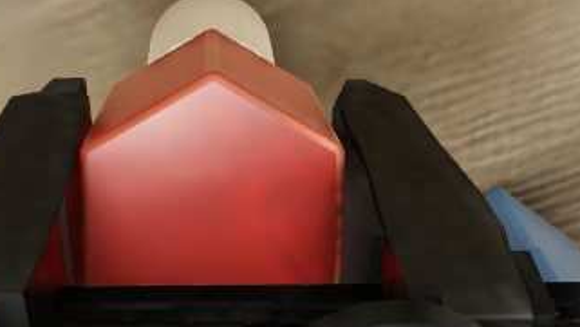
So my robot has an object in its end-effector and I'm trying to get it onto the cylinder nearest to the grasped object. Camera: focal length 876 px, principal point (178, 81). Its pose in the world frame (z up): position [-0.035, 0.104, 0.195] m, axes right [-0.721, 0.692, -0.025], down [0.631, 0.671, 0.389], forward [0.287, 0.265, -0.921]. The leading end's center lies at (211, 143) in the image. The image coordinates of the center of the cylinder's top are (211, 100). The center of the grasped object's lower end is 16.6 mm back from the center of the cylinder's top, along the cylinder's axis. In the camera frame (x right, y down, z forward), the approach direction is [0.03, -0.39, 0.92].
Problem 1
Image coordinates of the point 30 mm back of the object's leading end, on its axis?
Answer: (212, 198)
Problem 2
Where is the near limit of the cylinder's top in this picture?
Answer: (210, 34)
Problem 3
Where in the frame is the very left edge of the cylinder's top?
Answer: (141, 101)
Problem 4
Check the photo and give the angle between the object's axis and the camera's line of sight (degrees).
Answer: 17 degrees
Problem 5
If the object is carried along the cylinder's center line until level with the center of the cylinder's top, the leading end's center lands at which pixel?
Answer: (210, 106)
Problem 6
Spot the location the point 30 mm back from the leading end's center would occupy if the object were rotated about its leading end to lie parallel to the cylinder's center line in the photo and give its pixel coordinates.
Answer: (212, 229)
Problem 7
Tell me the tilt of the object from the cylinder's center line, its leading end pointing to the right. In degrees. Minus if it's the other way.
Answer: 0
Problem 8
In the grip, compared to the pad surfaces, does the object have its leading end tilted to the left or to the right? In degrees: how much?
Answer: 0 degrees
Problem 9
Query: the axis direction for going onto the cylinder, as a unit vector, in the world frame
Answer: [0.00, 0.00, -1.00]
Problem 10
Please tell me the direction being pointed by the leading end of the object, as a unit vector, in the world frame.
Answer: [0.12, 0.13, -0.98]
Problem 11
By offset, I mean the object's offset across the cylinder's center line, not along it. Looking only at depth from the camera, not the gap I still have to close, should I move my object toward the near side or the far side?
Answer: Toward the near side.
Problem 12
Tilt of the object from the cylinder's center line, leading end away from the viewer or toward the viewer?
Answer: away
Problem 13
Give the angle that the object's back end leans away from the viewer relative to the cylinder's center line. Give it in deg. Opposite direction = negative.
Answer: -10
